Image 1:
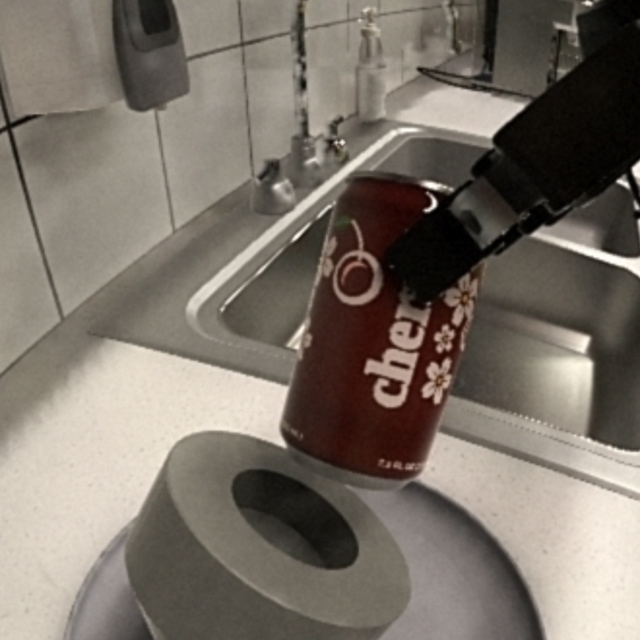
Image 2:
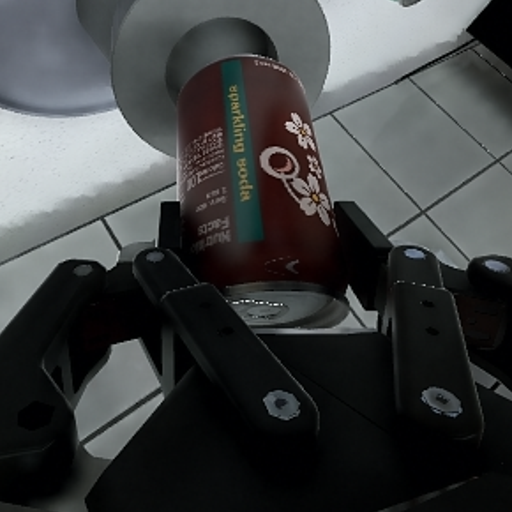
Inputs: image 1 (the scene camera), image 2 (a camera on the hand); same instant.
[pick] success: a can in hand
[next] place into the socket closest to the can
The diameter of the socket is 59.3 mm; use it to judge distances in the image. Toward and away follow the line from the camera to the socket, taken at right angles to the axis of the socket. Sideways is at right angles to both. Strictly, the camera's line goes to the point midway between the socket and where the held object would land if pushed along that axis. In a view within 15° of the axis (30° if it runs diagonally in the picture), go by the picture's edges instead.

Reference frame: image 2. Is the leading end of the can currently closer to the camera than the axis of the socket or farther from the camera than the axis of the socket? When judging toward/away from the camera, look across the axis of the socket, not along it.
Closer
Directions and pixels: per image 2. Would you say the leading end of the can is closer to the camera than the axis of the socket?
Yes
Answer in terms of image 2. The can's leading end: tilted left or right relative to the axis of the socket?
Right
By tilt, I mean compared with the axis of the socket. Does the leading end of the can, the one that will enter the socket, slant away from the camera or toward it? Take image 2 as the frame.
toward
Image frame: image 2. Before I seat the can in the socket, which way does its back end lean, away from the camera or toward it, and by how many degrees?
Away from the camera, by 13.4 degrees.
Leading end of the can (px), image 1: (346, 467)
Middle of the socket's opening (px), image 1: (297, 516)
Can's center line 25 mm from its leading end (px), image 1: (364, 404)
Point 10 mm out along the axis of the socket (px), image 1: (309, 497)
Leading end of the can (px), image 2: (238, 93)
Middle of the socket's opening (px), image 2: (222, 74)
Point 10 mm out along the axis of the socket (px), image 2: (225, 83)
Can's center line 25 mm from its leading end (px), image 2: (243, 134)
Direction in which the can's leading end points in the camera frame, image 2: [-0.01, -0.82, 0.58]
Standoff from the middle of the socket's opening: 30.0 mm
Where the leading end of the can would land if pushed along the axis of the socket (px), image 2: (226, 65)
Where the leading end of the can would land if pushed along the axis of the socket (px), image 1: (305, 524)
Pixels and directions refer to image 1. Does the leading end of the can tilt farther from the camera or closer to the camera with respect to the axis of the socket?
Closer
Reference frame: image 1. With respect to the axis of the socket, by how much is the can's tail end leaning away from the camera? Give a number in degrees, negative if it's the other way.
5.1
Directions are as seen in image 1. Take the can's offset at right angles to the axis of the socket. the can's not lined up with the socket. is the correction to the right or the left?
to the left
